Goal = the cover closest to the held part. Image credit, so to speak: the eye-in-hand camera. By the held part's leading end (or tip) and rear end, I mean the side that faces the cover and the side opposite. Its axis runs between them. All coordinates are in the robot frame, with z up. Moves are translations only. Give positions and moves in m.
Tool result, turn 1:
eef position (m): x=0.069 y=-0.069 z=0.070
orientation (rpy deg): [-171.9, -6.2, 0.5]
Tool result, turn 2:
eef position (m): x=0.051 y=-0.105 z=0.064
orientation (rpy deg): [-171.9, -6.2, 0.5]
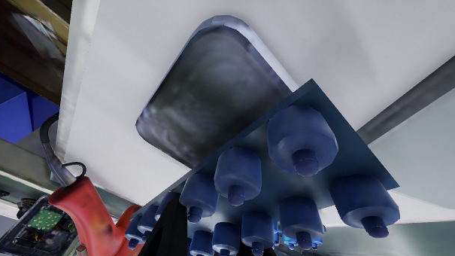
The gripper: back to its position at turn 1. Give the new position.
x=0.069 y=-0.069 z=0.070
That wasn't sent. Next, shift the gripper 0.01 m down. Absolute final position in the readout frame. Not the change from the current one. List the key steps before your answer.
Now at x=0.051 y=-0.105 z=0.064
Move by x=0.000 y=0.000 z=-0.010
x: 0.051 + 0.000 = 0.051
y: -0.105 + 0.000 = -0.105
z: 0.064 - 0.010 = 0.054
Answer: x=0.051 y=-0.105 z=0.054
